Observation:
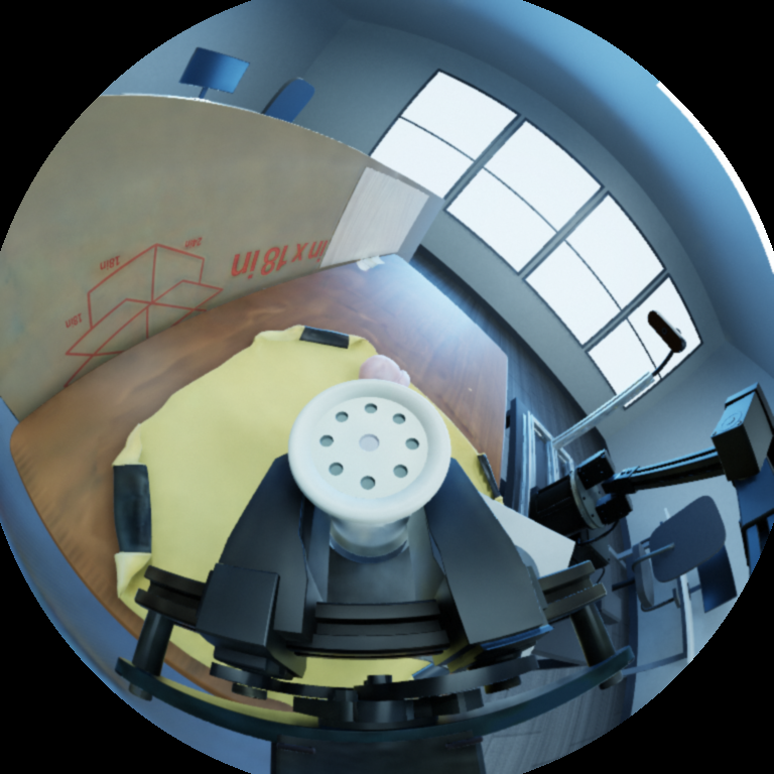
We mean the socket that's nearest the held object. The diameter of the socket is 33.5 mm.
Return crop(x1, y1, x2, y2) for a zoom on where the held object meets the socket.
crop(260, 410, 440, 590)
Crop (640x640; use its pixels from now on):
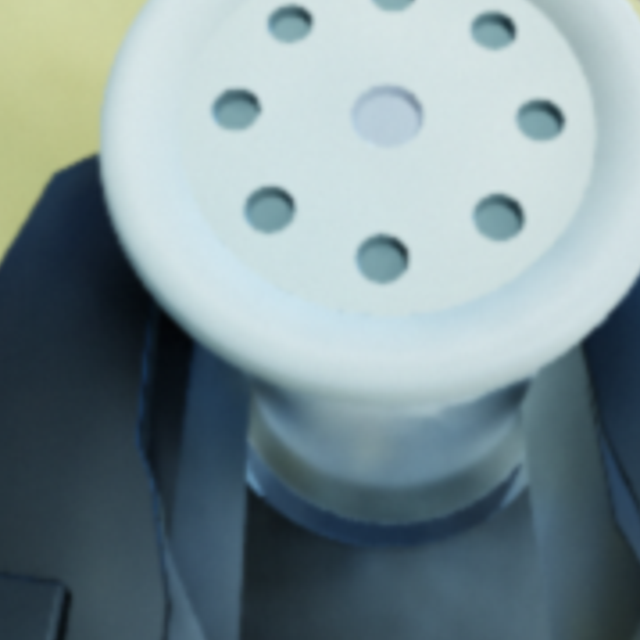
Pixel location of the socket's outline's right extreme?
[563, 375]
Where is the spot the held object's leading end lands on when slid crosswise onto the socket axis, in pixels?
[387, 371]
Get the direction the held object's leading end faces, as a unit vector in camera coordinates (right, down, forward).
[-0.05, 0.66, 0.75]
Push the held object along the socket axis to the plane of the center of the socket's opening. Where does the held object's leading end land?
[390, 371]
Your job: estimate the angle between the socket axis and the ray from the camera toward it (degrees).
13.2°
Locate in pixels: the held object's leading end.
[390, 369]
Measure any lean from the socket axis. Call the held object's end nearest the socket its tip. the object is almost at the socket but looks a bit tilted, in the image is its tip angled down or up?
its tip is angled down.
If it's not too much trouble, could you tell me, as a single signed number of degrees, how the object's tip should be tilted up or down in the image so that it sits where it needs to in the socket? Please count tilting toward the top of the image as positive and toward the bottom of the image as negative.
+2.1°
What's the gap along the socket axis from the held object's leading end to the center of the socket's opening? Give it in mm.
Unclear from nearly end-on: probably 0 to 9 mm. A look from the side would settle it.
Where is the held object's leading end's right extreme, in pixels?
[549, 369]
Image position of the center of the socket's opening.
[387, 374]
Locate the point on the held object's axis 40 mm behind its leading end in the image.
[388, 185]
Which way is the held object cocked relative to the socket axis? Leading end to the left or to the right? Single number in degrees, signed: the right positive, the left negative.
1.3
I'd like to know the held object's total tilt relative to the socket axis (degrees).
2.5°
